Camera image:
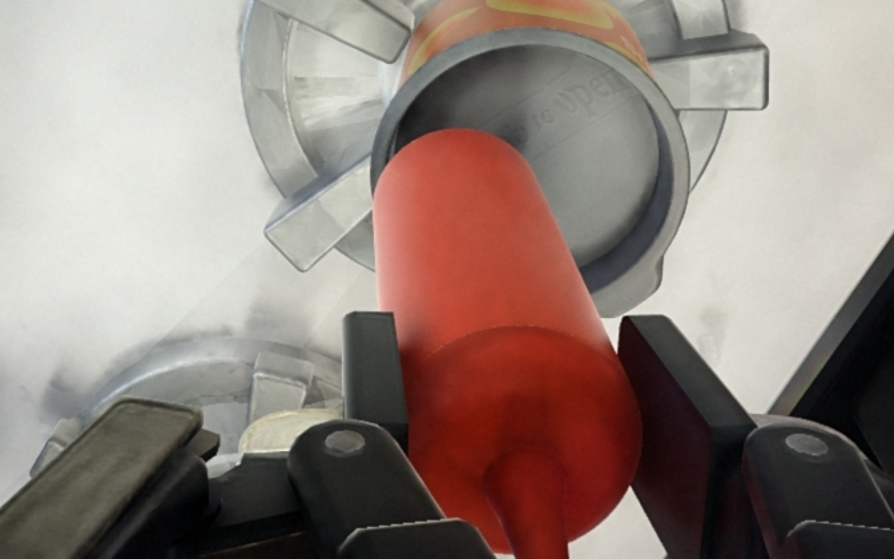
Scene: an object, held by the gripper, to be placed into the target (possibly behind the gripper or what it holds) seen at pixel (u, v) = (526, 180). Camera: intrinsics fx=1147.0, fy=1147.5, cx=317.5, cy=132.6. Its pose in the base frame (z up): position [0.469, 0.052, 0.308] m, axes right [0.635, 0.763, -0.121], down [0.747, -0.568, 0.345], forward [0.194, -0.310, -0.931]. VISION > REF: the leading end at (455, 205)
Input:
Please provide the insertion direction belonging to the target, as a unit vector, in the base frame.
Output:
[0.00, 0.00, -1.00]

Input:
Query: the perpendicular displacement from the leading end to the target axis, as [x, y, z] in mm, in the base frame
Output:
[7.2, 13.0, 0.0]

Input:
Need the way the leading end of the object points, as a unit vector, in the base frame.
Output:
[-0.05, -0.09, -0.99]

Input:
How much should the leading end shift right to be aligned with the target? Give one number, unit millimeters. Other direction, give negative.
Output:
15

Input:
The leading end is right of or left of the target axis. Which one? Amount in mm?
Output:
15 mm left

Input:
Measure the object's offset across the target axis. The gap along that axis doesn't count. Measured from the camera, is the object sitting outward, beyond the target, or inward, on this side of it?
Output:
Outward

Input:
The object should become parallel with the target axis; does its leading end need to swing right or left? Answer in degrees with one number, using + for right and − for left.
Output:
6

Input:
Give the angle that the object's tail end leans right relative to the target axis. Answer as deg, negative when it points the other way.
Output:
6

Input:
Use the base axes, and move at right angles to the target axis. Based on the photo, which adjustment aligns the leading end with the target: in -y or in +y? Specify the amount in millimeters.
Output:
13 mm +y

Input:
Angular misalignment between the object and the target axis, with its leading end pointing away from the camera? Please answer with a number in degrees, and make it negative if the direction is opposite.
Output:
1

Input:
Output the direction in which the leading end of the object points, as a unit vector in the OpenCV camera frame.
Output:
[0.02, -0.32, 0.95]

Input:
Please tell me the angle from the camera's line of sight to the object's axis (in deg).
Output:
23

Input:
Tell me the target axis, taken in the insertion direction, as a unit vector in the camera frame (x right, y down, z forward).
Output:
[0.12, -0.35, 0.93]

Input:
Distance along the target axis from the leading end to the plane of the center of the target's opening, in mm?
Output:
8 mm

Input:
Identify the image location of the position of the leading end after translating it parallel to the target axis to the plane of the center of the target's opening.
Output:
(456, 190)

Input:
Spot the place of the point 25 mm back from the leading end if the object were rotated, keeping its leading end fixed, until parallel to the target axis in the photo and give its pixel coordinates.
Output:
(454, 259)

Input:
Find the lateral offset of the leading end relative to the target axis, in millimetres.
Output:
15
